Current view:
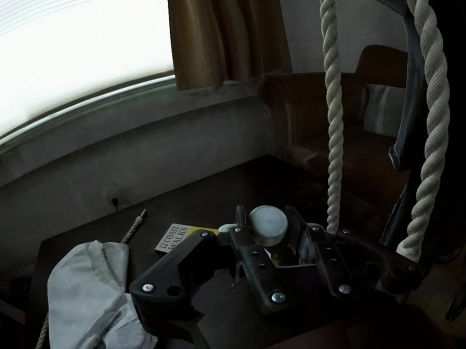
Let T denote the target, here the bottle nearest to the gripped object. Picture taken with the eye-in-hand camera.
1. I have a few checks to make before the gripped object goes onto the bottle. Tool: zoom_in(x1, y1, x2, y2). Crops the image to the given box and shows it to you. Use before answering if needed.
zoom_in(220, 200, 320, 300)
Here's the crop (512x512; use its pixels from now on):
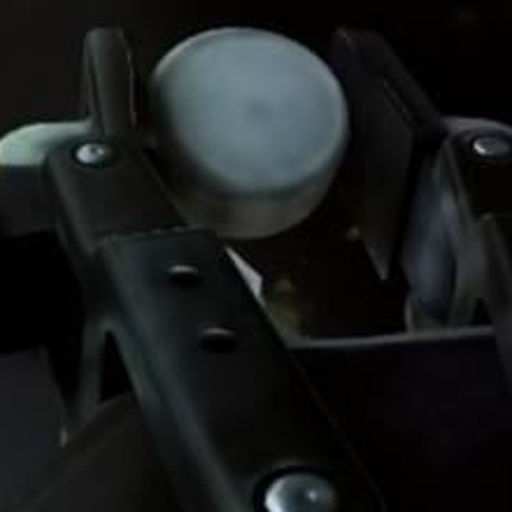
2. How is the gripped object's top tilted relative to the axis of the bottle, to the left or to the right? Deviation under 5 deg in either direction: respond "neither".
right
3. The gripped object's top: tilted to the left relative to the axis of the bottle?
no
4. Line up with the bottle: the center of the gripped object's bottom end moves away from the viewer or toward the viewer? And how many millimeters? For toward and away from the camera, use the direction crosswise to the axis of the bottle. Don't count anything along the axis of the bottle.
away, 1.6 mm
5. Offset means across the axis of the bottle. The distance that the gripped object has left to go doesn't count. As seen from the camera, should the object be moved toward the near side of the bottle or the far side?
far
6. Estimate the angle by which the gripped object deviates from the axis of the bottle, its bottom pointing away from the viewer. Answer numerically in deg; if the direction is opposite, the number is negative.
+16
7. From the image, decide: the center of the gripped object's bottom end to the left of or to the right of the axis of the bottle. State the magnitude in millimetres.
right, 8.6 mm
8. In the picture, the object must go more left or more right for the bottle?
More left
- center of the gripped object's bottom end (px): [235, 150]
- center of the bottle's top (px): [191, 294]
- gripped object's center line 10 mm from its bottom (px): [246, 114]
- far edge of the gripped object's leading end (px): [232, 69]
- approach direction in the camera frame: [0.13, 0.87, 0.48]
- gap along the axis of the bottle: 34.8 mm
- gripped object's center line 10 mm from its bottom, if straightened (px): [232, 100]
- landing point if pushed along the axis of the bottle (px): [243, 297]
